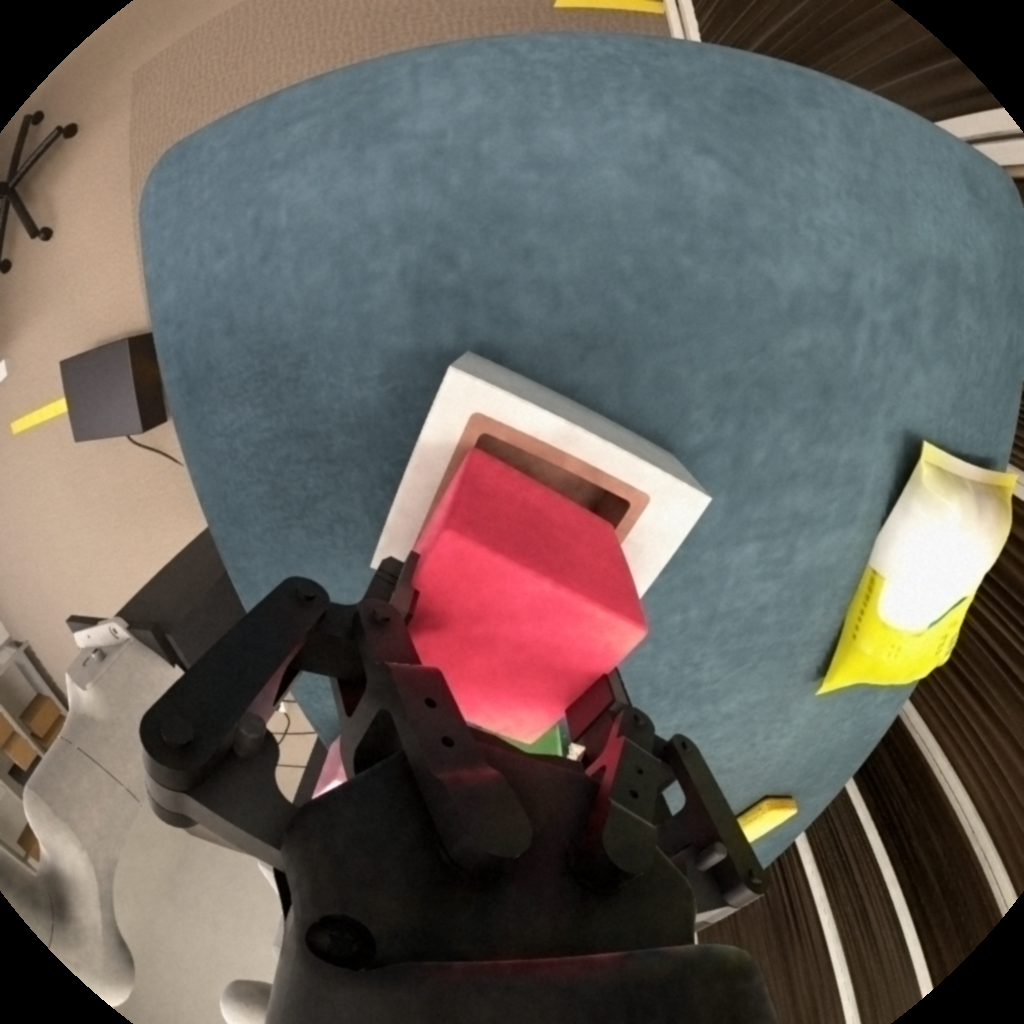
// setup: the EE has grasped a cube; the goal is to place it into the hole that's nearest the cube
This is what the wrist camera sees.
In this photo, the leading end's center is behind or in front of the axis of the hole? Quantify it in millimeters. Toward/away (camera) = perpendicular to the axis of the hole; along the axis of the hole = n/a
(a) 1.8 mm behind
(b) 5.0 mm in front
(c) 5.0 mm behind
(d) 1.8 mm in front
c

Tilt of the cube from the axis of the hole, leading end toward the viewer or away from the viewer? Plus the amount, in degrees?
1° toward

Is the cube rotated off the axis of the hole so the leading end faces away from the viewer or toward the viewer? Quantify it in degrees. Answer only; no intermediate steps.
1° toward

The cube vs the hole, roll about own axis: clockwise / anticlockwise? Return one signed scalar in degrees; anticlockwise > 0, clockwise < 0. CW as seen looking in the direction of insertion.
-5

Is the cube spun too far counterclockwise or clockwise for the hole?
Clockwise

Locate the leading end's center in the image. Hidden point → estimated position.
(505, 547)

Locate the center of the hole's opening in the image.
(522, 535)

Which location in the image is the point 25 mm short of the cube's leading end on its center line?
(502, 580)

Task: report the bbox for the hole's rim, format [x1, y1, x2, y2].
[420, 430, 633, 618]

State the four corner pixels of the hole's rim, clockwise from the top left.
(481, 430), (633, 502), (554, 618), (420, 565)

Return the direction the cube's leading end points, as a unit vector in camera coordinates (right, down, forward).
[0.03, -0.45, 0.89]

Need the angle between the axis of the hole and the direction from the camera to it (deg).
30

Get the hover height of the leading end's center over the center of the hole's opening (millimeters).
2.3

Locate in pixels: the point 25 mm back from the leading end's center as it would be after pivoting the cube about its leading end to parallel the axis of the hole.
(502, 579)

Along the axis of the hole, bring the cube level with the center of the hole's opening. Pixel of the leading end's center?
(505, 544)
